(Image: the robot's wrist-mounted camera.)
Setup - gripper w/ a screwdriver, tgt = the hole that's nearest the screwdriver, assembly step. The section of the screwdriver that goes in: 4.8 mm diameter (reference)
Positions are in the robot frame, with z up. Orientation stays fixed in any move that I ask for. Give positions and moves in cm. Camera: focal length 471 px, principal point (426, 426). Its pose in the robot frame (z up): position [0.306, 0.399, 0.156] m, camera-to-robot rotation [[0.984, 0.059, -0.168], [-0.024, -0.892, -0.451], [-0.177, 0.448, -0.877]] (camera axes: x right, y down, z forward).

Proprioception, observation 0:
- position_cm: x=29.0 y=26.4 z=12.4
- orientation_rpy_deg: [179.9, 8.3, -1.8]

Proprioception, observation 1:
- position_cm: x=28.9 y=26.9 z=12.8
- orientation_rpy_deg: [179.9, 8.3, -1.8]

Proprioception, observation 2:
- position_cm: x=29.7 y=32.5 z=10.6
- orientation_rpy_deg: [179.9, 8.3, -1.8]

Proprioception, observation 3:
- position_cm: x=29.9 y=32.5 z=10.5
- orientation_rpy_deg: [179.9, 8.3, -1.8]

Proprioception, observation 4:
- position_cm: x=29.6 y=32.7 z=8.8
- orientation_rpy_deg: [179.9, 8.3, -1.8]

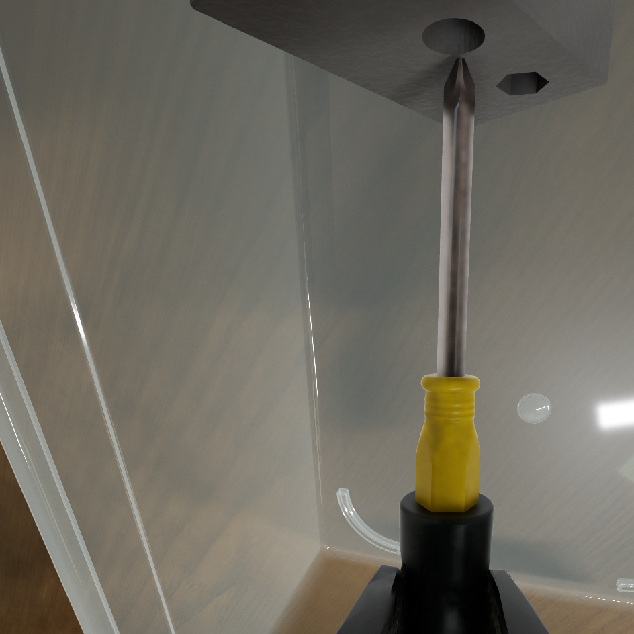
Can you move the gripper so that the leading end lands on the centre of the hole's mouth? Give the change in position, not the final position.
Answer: x=-0.1 y=0.2 z=0.3
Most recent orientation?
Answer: [179.9, 8.3, -1.8]
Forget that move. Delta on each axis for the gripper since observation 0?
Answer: x=0.6 y=6.3 z=-3.6
